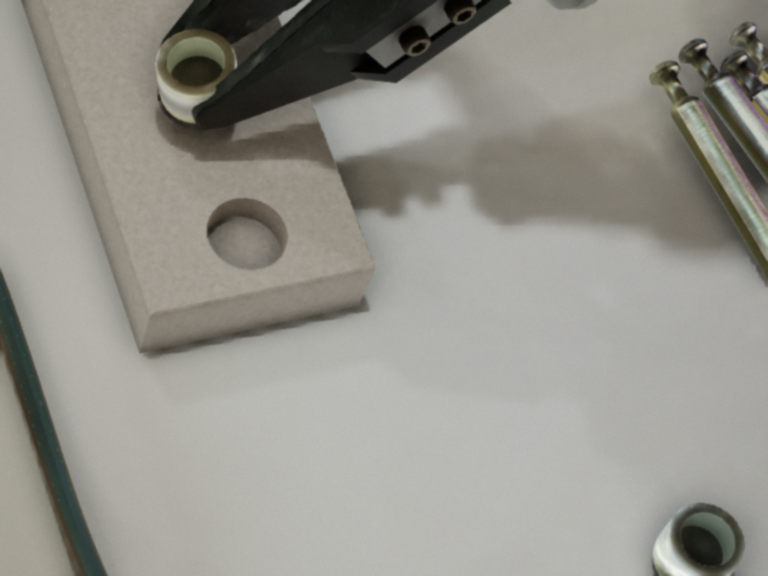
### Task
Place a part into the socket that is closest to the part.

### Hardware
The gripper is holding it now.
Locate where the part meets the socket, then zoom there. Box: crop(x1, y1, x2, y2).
crop(100, 0, 310, 210)
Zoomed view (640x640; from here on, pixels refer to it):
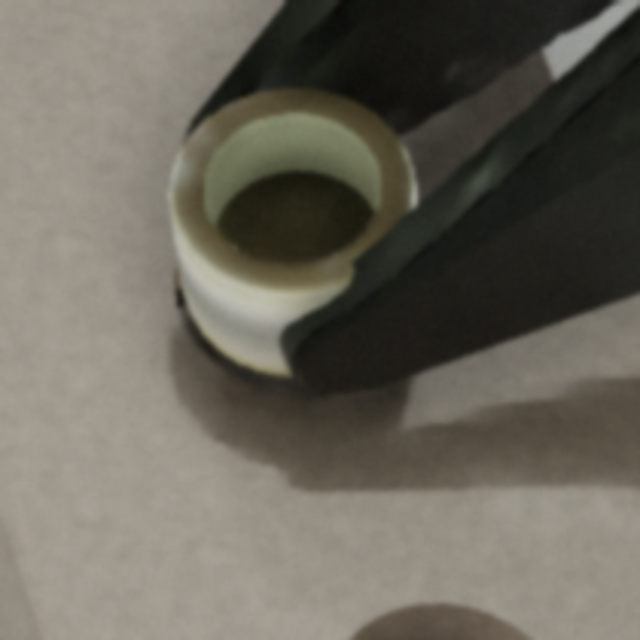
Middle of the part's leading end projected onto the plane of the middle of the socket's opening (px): (284, 350)
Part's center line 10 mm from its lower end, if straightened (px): (326, 199)
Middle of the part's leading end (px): (301, 289)
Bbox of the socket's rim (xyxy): [174, 189, 416, 395]
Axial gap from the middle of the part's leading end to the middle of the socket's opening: 7 mm
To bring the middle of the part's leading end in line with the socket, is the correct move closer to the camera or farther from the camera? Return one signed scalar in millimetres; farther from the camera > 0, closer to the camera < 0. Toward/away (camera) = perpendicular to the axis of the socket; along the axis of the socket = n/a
4
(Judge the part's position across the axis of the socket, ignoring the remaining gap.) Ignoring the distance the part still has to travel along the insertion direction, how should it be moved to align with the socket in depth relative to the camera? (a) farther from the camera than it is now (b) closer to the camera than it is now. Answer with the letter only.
a
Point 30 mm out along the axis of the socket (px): (372, 18)
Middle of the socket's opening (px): (296, 292)
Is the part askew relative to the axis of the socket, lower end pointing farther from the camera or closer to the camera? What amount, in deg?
Farther, 4 deg
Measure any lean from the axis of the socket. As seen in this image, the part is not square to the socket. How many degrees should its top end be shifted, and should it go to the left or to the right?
11 degrees, to the right
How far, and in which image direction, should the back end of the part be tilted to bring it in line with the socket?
11° to the right
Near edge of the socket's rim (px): (268, 390)
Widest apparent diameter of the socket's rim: 245 px
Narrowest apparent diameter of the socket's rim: 201 px
